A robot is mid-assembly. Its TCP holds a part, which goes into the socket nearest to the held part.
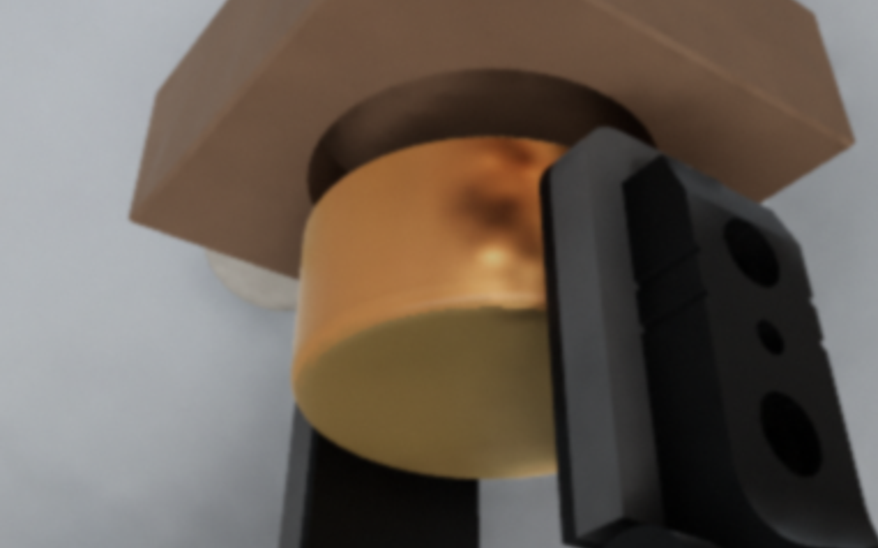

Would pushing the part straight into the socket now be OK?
Yes. It's lined up and straight, so slide it straight in.
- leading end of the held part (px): (486, 251)
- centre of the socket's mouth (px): (483, 188)
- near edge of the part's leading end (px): (481, 134)
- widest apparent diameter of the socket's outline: 354 px
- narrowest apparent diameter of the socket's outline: 211 px
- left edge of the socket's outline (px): (309, 194)
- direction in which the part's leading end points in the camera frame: [0.02, -0.76, 0.65]
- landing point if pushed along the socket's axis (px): (483, 186)
